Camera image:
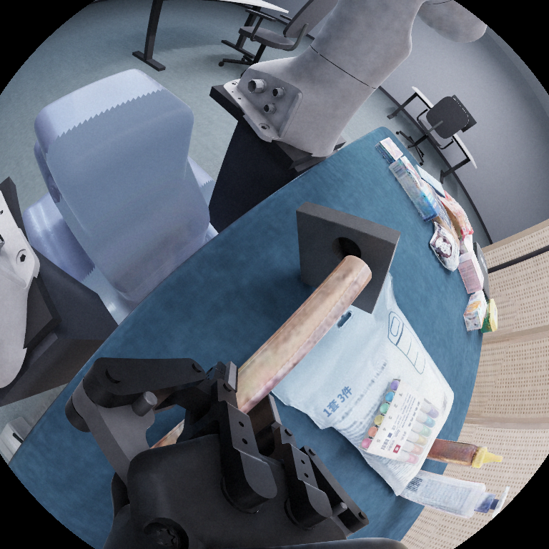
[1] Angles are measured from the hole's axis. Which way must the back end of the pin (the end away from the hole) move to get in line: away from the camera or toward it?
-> Toward it
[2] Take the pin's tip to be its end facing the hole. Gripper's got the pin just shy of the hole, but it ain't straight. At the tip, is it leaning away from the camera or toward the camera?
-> Toward
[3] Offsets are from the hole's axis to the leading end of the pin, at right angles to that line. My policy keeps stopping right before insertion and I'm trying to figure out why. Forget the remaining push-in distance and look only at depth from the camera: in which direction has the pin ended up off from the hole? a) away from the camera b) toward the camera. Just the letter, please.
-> b
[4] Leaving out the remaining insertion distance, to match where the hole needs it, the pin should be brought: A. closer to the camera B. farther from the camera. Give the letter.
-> B
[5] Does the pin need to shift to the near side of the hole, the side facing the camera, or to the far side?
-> far
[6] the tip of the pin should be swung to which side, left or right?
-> left
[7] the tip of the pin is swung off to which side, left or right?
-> right
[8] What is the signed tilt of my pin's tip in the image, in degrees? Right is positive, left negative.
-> 7°
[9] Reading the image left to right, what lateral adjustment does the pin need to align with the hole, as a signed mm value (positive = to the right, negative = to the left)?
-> -15 mm
